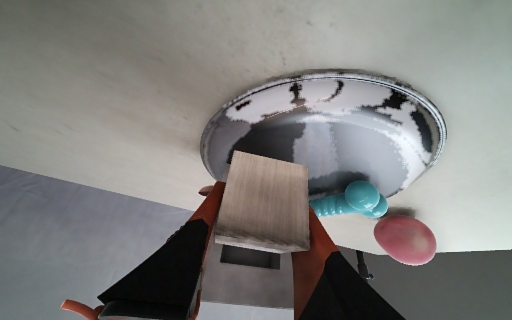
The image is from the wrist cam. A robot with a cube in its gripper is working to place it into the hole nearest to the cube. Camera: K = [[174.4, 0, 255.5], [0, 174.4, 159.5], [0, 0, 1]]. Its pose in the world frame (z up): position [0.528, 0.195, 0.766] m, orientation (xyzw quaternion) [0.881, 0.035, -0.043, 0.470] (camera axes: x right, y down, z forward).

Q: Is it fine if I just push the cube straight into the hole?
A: No. Tilt the cube's rear end 3 degrees to the right and 2 degrees toward the top of the picture, pivoting on its leading end. Shift the cube 7.7 mm to the right and 8.9 mm toward the bottom of the picture. Then slide it straight in.

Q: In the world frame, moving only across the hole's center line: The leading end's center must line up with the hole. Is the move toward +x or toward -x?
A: +x

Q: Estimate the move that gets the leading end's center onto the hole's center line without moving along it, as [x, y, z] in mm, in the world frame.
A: [8.4, -1.9, 7.9]

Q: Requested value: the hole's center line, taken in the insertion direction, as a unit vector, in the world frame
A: [-0.22, -0.97, 0.00]

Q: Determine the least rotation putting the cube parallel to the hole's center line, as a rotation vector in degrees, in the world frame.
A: [-3, 1, -2]

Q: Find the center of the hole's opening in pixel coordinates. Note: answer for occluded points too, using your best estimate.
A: (253, 232)

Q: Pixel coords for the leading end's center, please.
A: (252, 214)

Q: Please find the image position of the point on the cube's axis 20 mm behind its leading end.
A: (257, 207)

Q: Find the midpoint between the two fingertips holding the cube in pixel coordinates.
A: (258, 200)

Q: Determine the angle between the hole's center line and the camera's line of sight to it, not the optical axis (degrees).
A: 16

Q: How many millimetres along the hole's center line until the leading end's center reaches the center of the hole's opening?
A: Hard to tell from this far: probably 20 to 38 mm. A closer look would settle it.

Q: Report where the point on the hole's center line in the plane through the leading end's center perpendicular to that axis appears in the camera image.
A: (262, 226)

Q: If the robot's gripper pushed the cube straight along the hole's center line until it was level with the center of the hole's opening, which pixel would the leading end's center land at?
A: (245, 222)
